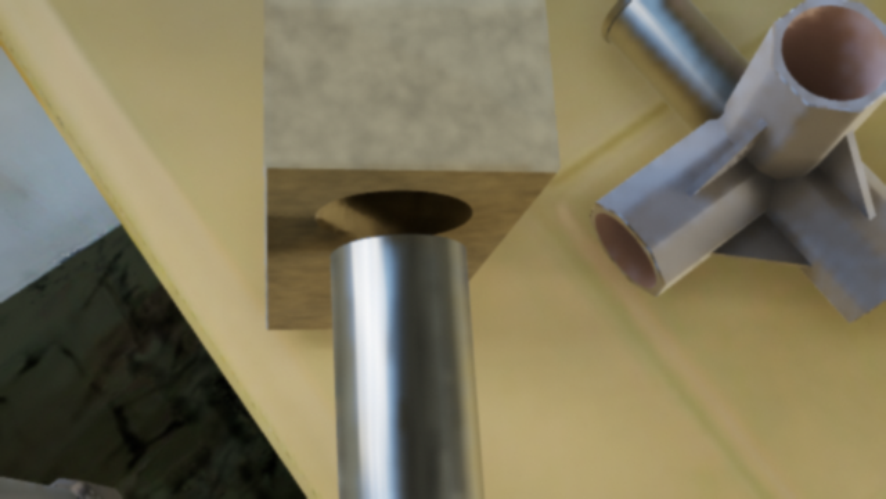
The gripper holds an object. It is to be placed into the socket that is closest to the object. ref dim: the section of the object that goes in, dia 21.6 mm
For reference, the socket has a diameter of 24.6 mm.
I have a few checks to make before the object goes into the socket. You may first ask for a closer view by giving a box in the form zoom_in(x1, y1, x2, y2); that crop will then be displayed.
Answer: zoom_in(220, 69, 650, 499)
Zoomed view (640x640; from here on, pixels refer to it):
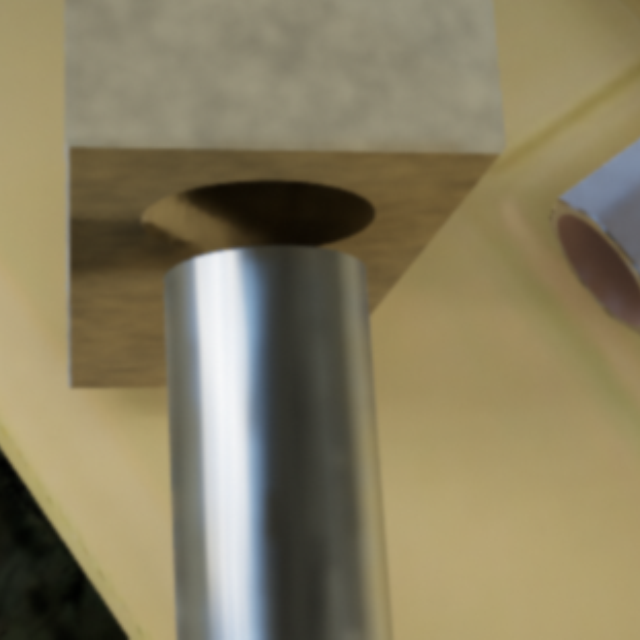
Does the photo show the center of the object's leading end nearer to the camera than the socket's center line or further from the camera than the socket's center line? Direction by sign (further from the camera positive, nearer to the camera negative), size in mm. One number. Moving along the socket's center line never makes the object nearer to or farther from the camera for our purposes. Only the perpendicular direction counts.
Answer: 3.7
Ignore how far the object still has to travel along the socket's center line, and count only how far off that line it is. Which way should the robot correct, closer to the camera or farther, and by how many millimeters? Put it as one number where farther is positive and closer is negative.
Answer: -3.7 mm
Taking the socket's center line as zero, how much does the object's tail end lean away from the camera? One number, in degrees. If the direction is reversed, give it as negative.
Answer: 0
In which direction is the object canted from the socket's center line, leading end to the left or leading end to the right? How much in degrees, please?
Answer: 1° left
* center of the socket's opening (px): (258, 219)
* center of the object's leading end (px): (265, 272)
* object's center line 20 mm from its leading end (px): (275, 459)
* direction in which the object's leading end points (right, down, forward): [-0.07, -0.96, 0.27]
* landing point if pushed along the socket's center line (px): (263, 230)
